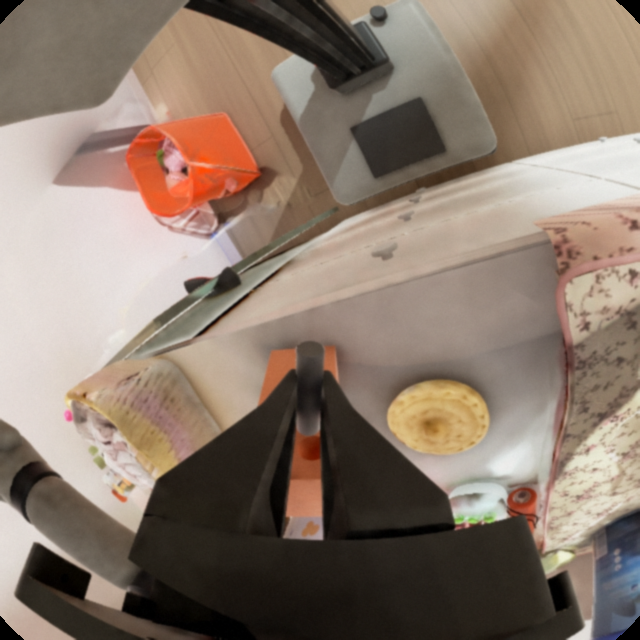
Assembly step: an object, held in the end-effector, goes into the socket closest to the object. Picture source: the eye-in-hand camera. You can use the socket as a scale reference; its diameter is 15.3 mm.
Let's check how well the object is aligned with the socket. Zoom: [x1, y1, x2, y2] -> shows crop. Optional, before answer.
[230, 330, 390, 490]
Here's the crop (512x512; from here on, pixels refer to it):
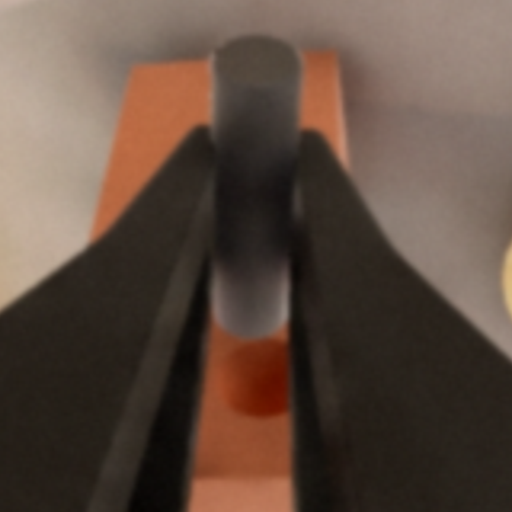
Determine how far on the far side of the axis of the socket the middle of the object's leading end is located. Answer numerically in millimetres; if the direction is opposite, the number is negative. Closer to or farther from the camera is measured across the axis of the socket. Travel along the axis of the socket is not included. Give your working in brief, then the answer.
Leading end at [250, 316], socket at [265, 377]
Gap along the axis ≈ 20.3 mm
Pushed straight in, it lands at [269, 398]
Its miss has a component of 21.3 px towards the camera
Scale that way ≈ 5.14 px/mm
Offset = 21.3 / 5.14 = 4.1 mm
Answer: -4.1
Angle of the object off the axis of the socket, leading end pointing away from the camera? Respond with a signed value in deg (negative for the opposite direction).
3
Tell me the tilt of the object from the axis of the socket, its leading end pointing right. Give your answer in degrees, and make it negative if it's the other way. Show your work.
Leading end at [250, 316]
30 mm back along its center line: [254, 158]
If it were straight, that would be at [214, 155]
The difference has a component of 38.2 px right
At about 8.54 px/mm, that's 38.2 / 8.54 = 4.5 mm
Its rear end leans asin(4.5 / 30) = 9° that way, so its leading end points left
Answer: -9
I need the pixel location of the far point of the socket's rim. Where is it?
[256, 340]
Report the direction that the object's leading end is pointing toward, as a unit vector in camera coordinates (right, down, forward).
[-0.04, 0.86, 0.52]
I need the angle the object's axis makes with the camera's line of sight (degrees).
38
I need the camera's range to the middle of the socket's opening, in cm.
15.3 cm
